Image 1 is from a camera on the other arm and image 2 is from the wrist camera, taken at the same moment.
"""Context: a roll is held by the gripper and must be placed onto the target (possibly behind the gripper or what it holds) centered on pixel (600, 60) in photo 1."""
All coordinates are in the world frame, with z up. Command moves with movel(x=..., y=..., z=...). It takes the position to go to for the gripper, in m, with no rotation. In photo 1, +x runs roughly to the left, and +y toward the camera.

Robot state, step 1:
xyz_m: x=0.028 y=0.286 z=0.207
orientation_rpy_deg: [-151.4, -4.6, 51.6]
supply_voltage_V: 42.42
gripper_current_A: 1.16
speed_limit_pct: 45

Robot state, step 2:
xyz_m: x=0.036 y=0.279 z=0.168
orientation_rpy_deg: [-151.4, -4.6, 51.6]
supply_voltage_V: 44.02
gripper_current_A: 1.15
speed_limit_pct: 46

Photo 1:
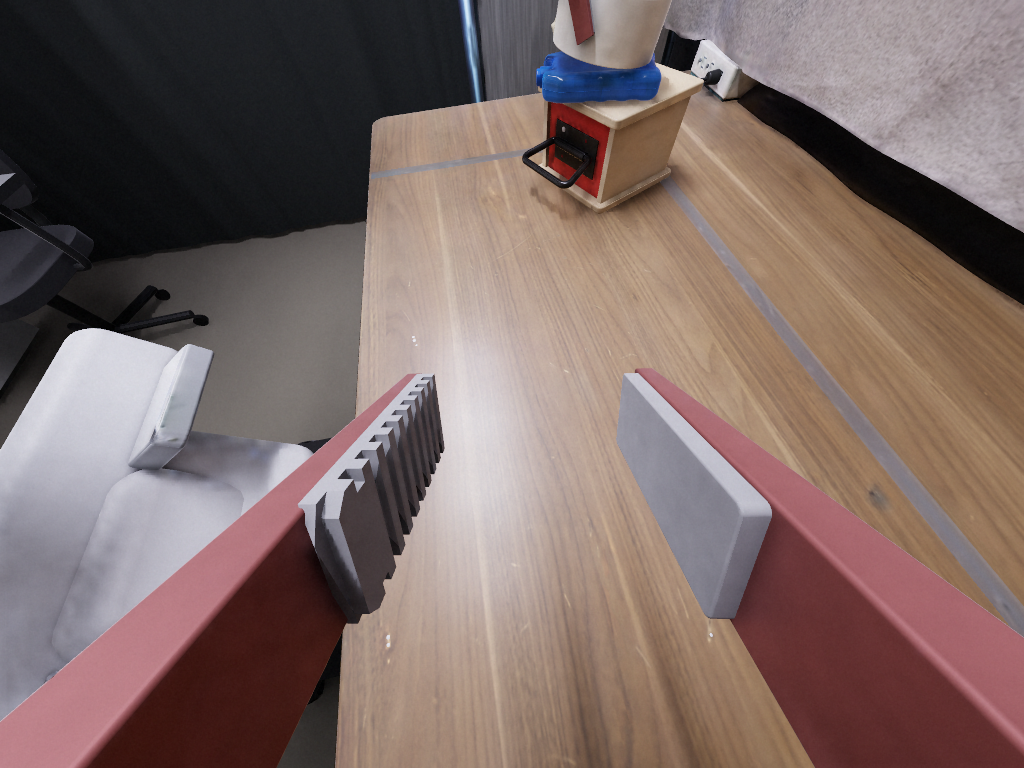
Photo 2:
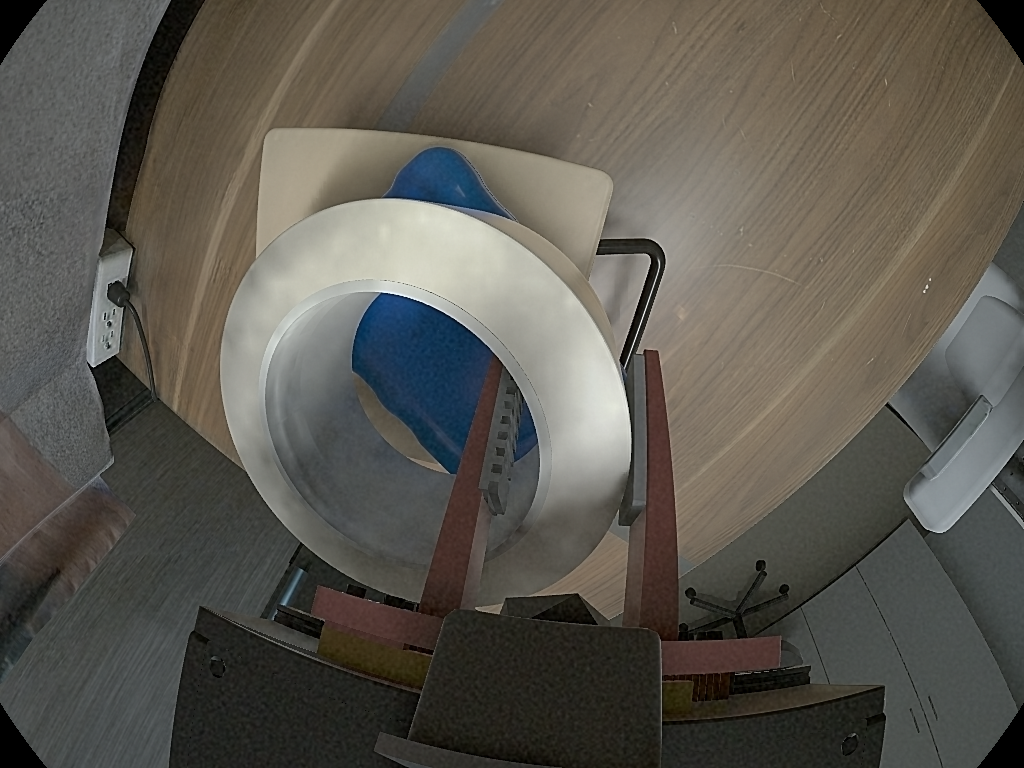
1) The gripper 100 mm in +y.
movel(x=0.036, y=0.379, z=0.168)

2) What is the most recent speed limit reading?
46%

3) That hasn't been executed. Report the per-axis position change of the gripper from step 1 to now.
x=0.008 y=-0.007 z=-0.039
